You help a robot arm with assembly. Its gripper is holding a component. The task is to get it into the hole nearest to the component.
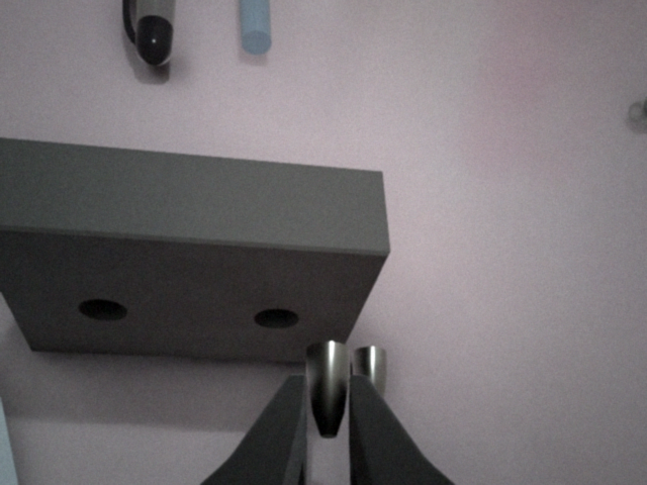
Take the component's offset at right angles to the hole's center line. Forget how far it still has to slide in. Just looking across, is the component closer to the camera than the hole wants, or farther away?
closer

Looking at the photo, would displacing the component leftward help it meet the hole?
Yes

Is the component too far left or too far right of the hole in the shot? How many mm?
Right, 9.6 mm

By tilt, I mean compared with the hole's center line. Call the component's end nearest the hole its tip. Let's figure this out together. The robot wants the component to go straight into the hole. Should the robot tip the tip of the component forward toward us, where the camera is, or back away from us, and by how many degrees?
Back away from us, 3 degrees.
